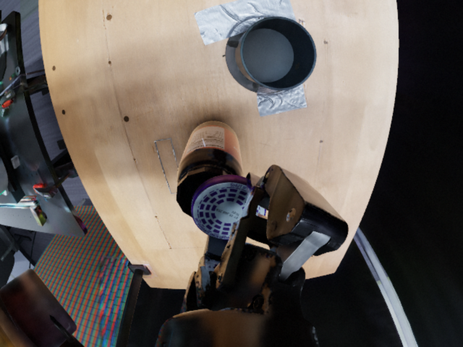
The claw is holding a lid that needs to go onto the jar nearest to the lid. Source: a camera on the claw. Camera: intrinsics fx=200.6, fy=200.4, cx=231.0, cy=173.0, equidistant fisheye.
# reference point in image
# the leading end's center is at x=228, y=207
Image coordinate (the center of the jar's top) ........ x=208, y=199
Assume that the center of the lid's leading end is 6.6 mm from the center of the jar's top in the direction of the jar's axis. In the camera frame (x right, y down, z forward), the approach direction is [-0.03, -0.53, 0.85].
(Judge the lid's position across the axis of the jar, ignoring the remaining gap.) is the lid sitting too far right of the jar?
yes

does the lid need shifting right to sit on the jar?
no

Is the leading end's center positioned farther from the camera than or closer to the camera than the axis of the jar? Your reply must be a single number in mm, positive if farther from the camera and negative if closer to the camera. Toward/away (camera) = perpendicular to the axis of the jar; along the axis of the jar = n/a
3

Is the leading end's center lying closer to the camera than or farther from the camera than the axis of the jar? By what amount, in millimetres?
3 mm farther

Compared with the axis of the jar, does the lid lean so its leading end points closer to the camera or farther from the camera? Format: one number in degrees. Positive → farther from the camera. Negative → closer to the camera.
6

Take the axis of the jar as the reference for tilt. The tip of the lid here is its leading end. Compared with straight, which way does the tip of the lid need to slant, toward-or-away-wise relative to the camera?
Toward the camera

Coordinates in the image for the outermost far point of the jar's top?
x=208, y=222

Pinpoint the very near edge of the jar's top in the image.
x=208, y=171

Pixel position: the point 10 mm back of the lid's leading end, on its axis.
x=228, y=214

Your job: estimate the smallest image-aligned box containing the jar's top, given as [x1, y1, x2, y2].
[176, 171, 241, 222]

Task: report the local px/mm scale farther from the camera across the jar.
0.8

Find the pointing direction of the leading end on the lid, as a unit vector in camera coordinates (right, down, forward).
[-0.04, -0.44, 0.90]

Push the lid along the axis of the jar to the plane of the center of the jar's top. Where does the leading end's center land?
x=228, y=202
